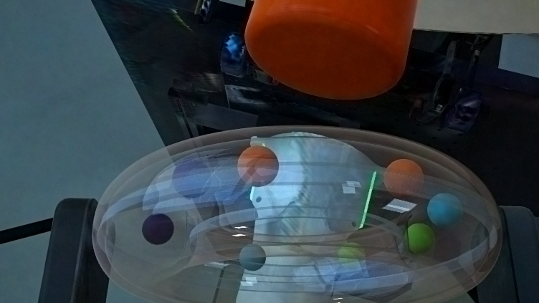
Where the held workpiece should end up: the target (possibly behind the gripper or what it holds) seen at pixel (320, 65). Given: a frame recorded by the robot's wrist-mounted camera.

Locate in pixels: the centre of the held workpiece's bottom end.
(296, 196)
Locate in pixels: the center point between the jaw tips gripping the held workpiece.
(297, 168)
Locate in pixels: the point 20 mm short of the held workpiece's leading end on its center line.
(296, 286)
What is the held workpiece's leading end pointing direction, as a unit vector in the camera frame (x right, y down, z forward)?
[0.00, -0.90, 0.43]
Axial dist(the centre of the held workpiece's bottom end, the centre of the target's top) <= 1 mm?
no
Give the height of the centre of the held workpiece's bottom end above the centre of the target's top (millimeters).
33.5 mm
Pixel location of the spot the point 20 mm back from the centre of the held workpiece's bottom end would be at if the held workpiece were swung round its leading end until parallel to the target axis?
(273, 284)
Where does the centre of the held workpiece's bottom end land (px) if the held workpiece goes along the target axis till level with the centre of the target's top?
(329, 67)
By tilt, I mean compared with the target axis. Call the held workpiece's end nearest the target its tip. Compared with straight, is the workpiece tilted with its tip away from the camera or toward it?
It's tilted with its tip away from the camera.
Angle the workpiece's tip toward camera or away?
toward
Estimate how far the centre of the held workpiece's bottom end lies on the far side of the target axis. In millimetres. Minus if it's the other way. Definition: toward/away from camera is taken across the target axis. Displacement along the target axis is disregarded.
-0.5
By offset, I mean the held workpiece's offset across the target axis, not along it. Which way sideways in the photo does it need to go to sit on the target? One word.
left
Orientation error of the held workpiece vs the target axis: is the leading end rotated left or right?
left
